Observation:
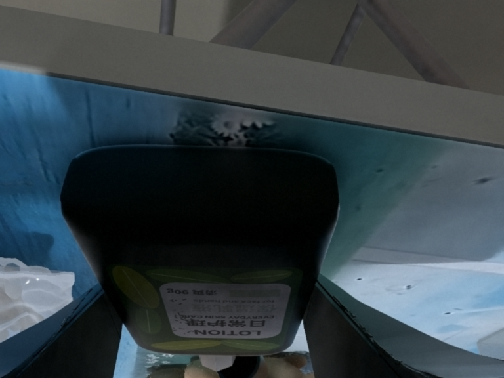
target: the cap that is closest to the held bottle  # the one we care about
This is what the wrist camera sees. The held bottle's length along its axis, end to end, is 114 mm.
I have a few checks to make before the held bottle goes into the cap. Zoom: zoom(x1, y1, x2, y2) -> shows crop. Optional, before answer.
zoom(120, 208, 290, 378)
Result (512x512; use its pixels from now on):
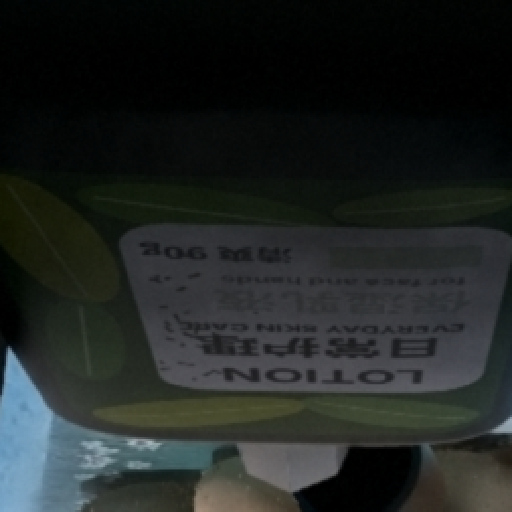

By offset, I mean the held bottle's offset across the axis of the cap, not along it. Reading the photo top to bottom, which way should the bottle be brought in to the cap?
Toward the top

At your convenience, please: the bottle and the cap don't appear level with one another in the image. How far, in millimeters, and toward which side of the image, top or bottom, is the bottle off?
Toward the bottom, 3 mm
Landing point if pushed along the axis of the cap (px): (336, 477)

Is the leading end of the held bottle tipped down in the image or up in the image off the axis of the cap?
Down

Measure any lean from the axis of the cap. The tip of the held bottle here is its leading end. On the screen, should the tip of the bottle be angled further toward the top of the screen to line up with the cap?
Yes
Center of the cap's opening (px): (352, 457)

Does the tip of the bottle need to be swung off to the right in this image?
Yes.
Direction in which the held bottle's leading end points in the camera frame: [-0.03, 0.58, 0.81]
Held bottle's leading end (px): (294, 428)
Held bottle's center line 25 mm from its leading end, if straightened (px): (245, 372)
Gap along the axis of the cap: 27 mm
